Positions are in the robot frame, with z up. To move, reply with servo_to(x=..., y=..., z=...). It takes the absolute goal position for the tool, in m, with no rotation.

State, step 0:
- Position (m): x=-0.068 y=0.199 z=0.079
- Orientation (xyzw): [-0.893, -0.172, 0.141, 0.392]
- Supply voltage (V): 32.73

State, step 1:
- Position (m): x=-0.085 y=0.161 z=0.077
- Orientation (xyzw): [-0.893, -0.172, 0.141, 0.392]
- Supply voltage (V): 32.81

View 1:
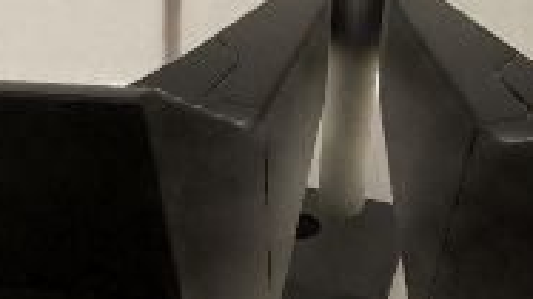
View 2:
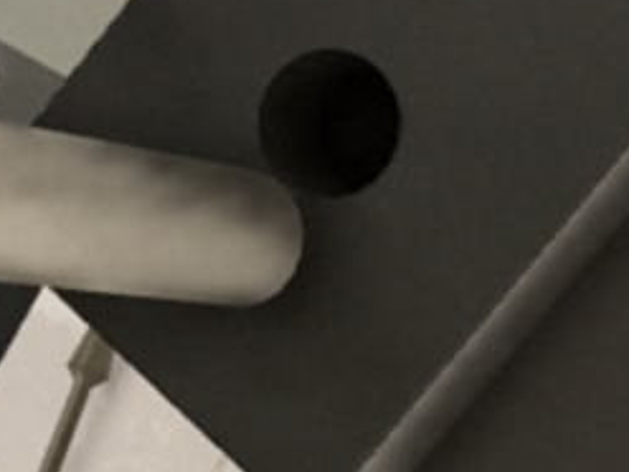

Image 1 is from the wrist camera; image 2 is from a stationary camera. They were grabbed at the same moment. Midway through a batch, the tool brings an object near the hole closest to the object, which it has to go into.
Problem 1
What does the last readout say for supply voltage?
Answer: 32.81 V
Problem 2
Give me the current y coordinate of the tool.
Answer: 0.161 m
